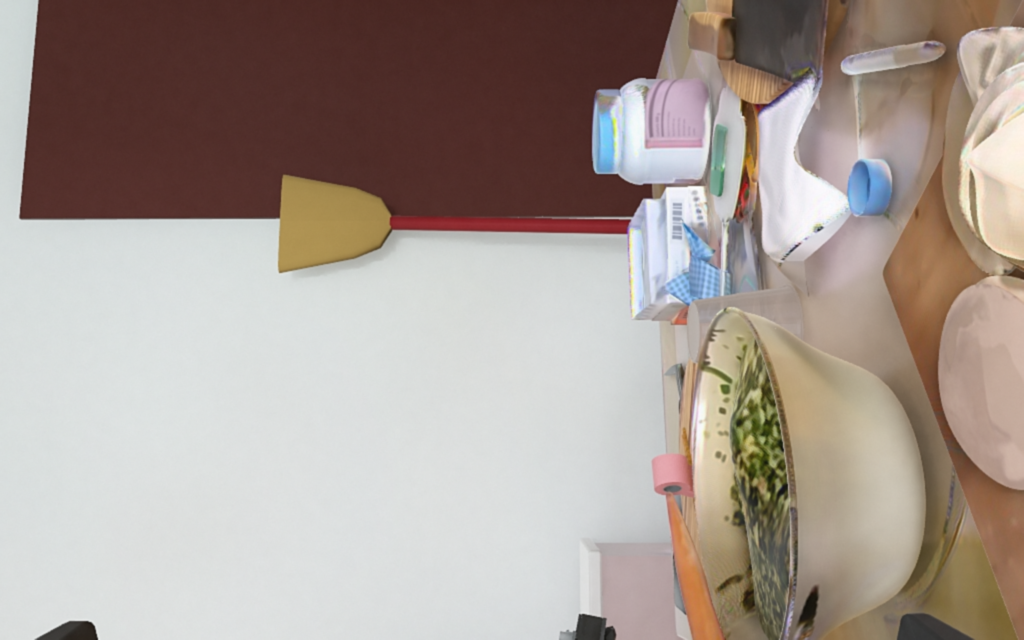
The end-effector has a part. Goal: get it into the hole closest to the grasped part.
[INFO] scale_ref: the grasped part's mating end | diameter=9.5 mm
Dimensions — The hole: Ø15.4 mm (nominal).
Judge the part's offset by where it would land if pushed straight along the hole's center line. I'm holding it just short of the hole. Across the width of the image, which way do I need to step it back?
To the right.

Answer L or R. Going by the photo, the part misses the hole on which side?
L

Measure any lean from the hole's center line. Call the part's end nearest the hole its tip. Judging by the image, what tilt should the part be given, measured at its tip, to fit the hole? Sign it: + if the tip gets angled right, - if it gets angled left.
9°

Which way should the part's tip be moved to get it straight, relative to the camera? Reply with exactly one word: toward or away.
away

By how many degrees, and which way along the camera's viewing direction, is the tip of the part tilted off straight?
3° toward the camera
